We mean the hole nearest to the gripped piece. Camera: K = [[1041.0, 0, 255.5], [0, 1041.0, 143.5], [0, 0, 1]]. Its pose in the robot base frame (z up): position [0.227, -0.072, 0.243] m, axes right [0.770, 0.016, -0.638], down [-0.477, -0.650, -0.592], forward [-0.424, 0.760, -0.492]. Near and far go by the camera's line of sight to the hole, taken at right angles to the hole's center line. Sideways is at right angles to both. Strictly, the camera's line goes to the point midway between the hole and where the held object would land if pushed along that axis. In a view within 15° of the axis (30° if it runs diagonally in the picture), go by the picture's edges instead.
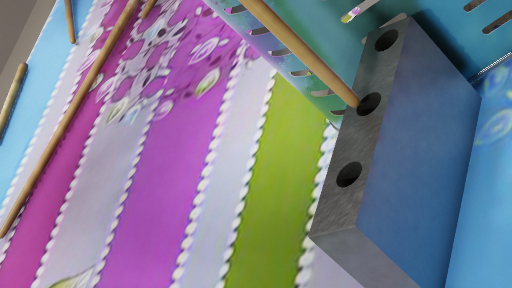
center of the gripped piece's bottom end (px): (357, 104)
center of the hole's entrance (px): (368, 104)
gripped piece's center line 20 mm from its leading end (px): (320, 68)
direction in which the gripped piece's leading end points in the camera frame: [0.66, 0.60, 0.44]
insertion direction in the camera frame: [0.64, 0.59, 0.49]
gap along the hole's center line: 2.1 mm
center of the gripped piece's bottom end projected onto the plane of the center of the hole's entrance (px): (361, 108)
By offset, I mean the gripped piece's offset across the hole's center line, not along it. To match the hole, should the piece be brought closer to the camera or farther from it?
Closer
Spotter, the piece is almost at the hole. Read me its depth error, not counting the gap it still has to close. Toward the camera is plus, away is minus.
-1.3 mm
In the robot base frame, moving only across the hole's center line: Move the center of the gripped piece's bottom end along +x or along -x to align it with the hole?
+x
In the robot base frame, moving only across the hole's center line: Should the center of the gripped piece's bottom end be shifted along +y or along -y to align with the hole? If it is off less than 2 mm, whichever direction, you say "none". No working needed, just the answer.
none
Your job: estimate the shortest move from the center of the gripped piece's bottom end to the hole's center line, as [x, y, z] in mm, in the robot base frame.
[3.2, 0.0, 0.0]
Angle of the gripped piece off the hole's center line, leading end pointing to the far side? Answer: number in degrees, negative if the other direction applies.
-3
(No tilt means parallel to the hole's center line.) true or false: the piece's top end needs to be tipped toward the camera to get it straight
true
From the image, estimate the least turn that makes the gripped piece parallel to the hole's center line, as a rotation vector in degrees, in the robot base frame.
[2, 2, 0]
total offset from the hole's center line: 3.2 mm
